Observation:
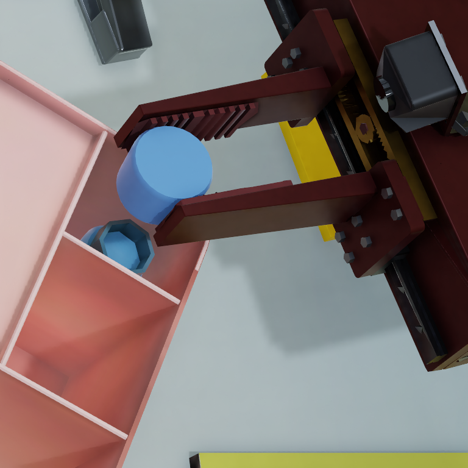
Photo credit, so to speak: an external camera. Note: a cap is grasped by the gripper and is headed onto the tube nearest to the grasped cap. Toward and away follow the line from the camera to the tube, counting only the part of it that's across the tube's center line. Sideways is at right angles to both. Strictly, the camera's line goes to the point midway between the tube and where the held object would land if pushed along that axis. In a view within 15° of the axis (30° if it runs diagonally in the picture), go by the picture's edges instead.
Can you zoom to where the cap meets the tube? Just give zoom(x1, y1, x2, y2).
zoom(40, 110, 230, 300)
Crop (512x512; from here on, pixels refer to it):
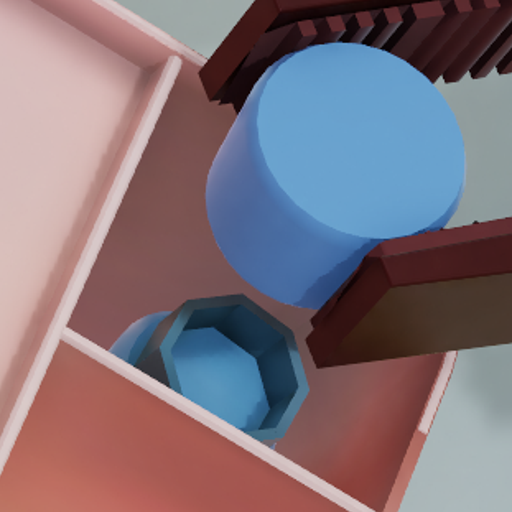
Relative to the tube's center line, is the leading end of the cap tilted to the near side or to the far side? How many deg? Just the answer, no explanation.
2 degrees to the far side
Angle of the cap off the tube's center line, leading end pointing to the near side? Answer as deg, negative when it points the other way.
-2
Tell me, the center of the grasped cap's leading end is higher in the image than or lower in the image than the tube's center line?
Higher
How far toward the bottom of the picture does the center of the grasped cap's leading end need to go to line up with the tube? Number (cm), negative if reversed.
0.9
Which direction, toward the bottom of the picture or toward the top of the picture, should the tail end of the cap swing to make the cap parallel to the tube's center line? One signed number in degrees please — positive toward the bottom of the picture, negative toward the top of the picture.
8
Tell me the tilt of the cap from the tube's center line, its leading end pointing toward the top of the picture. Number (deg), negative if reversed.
-8
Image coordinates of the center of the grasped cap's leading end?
(302, 220)
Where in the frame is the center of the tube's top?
(235, 368)
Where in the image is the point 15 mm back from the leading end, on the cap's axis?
(344, 163)
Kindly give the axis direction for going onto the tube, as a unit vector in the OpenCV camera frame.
[-0.48, 0.34, 0.81]
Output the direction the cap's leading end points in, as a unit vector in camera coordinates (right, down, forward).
[-0.37, 0.43, 0.82]
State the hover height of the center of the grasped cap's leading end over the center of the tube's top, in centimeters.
2.7
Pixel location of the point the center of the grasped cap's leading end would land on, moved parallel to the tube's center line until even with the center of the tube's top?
(206, 297)
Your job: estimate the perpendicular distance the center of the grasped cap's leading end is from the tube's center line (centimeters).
1.0
